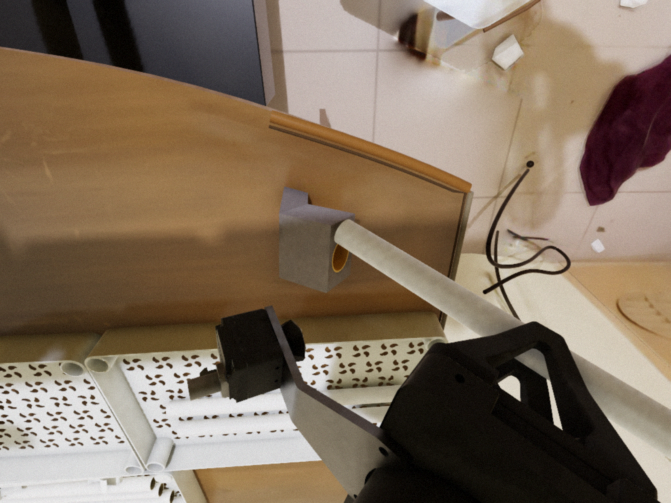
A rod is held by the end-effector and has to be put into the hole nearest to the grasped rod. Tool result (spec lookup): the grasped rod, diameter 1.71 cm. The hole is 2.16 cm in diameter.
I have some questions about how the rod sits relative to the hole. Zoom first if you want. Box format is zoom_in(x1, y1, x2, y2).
zoom_in(300, 140, 440, 280)
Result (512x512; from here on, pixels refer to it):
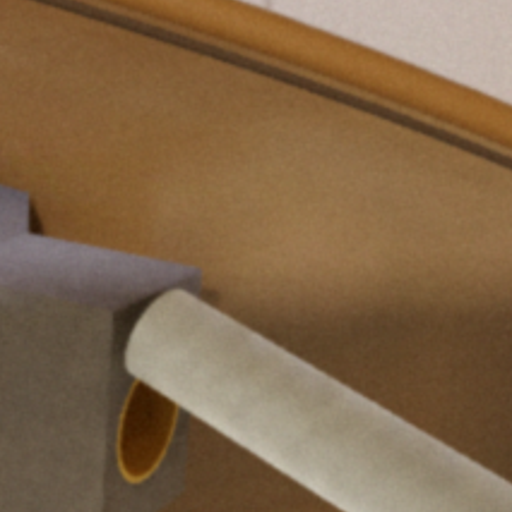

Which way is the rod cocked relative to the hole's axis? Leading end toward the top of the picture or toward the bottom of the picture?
up

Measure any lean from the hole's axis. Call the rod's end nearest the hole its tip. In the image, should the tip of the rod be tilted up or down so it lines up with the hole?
down

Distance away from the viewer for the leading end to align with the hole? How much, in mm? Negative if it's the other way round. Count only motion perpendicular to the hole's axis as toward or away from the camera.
13.5

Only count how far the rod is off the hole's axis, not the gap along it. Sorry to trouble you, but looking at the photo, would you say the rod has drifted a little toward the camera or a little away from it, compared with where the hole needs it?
toward
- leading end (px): x=158, y=333
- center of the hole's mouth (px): x=149, y=420
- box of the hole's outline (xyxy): [120, 363, 176, 477]
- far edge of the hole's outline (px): x=172, y=424
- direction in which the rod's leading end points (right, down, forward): [-0.74, -0.49, 0.45]
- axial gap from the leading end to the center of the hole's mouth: 3.8 mm
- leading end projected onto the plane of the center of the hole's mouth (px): x=139, y=328
